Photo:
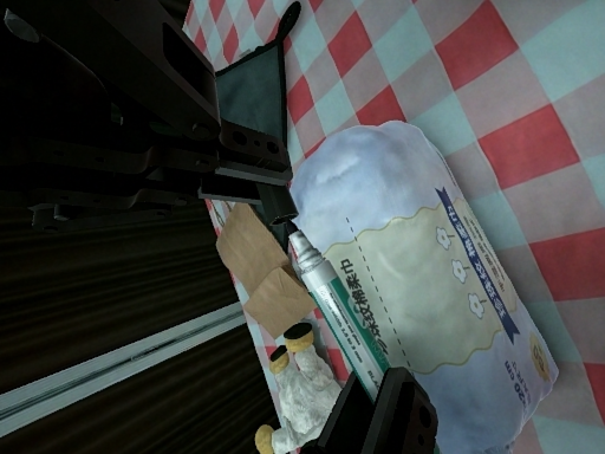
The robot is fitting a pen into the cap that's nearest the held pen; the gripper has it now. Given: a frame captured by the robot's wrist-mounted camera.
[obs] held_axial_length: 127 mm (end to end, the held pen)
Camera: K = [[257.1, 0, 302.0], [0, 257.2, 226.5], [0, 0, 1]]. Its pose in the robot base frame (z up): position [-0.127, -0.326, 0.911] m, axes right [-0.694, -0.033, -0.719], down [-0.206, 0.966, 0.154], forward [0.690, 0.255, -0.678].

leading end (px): [287, 220]
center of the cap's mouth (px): [284, 219]
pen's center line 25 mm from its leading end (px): [312, 264]
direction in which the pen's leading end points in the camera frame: [-0.50, -0.85, 0.14]
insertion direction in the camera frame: [-0.36, -0.92, 0.17]
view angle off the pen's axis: 79°
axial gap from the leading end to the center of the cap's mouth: 1 mm
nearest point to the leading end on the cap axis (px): [285, 222]
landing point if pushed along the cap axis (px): [286, 217]

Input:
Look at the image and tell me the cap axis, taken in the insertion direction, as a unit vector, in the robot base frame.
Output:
[0.55, -0.83, 0.00]

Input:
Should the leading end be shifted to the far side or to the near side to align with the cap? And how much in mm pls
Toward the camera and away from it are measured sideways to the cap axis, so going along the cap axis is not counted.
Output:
Unclear from this view: somewhere between 6 mm to the near side and 6 mm to the far side. I'd look again from closer, or from another side.

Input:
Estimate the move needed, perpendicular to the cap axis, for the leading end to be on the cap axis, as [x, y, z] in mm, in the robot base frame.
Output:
[2.8, 1.8, -1.0]

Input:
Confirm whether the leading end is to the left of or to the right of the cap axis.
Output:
right
